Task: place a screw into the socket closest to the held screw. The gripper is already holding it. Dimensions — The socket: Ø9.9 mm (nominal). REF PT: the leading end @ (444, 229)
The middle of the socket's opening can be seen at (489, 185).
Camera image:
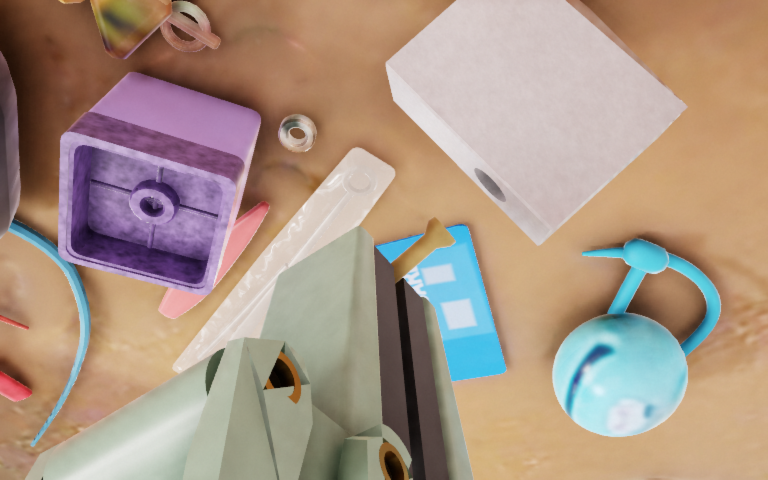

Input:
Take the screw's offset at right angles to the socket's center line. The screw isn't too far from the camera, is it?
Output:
No, it isn't.
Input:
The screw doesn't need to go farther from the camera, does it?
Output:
Yes, it does.
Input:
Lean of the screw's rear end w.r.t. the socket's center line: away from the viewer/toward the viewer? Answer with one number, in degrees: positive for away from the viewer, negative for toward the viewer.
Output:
3
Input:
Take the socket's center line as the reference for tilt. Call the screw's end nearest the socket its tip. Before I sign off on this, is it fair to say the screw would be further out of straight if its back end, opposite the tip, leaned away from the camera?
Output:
Yes
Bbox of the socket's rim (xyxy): [474, 168, 505, 202]
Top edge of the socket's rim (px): (474, 168)
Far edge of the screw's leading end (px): (443, 229)
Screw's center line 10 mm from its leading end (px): (408, 260)
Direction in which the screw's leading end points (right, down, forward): [0.76, -0.65, -0.02]
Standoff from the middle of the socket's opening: 14.3 mm
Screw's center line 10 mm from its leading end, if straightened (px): (409, 260)
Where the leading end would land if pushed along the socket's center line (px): (494, 184)
